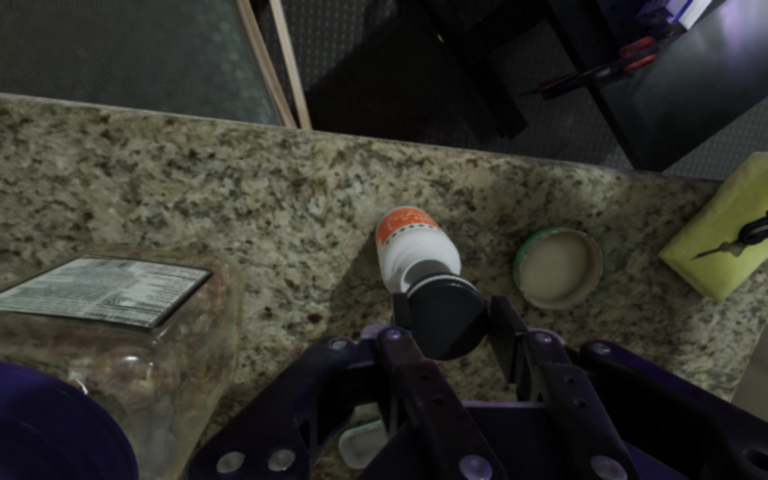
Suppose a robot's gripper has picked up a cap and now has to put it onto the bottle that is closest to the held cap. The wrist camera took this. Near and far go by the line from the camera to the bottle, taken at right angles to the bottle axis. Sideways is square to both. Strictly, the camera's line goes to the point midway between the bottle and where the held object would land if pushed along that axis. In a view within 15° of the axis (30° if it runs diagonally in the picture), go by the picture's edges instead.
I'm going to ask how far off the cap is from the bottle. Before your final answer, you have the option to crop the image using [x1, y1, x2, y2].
[360, 220, 510, 370]
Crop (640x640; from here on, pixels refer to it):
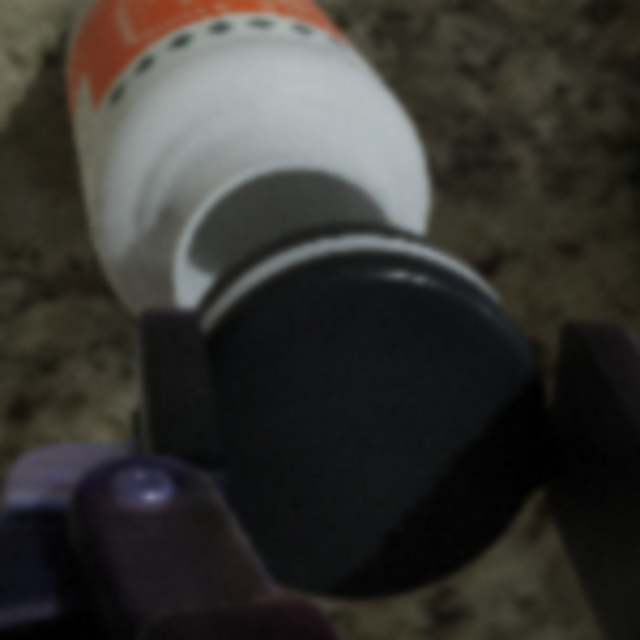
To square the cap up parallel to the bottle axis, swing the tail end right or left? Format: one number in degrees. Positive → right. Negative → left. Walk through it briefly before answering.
Leading end at [343, 385]
10 mm back along its center line: [360, 423]
If it were straight, that would be at [363, 428]
The difference has a component of 1.2 px left
At about 9.17 px/mm, that's 1.2 / 9.17 = 0.1 mm
Its tail end leans asin(0.1 / 10) = 1° that way, so its leading end points right
=> 1
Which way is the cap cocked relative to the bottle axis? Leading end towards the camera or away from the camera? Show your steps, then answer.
If it were straight, the cap would be seen about 30° from end-on
It's seen about 26° from end-on
Its tail end leans 30 - 26 = 4° towards the camera, so its leading end points away from the camera
=> away
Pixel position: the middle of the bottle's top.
[292, 271]
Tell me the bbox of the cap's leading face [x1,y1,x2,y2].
[170, 220, 516, 542]
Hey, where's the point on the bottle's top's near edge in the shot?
[244, 170]
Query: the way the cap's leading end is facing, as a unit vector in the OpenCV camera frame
[-0.03, -0.23, 0.97]
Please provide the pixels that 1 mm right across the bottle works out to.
7.5
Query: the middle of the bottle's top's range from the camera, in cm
20.9 cm
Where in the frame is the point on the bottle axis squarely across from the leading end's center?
[339, 371]
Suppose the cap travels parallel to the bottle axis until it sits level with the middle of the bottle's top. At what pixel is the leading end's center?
[295, 284]
